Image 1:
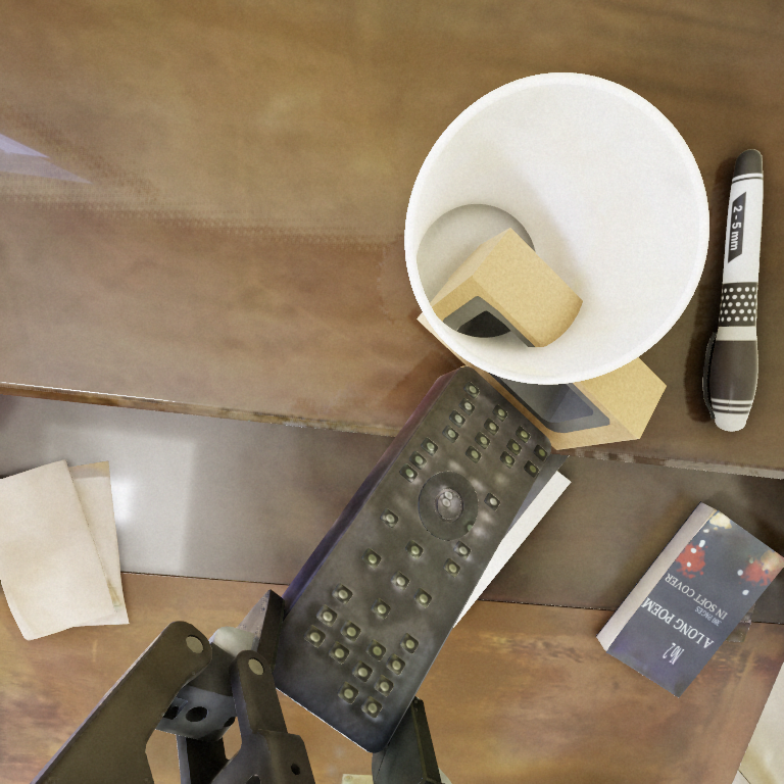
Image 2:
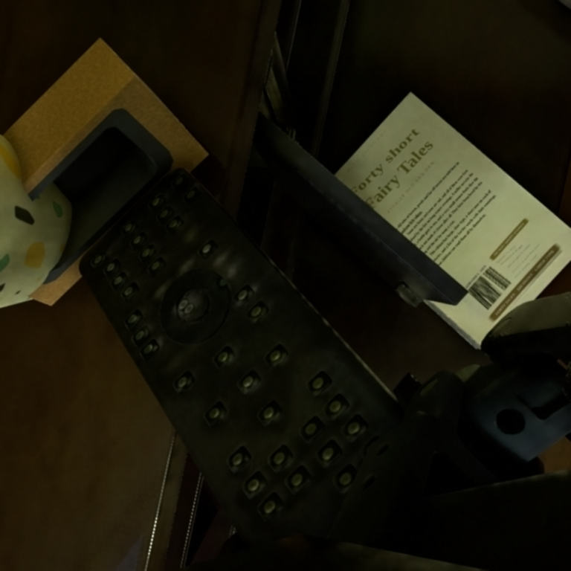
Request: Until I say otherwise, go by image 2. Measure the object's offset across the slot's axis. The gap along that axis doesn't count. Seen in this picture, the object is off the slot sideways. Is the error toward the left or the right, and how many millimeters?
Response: Toward the right, 15.8 mm
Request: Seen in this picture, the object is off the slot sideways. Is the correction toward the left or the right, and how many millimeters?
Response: Toward the left, 15.8 mm
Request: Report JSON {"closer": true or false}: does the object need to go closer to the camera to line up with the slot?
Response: {"closer": true}
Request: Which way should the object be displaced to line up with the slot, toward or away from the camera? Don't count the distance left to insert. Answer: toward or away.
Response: toward
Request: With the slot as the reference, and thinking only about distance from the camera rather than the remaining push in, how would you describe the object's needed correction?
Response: Closer to the camera
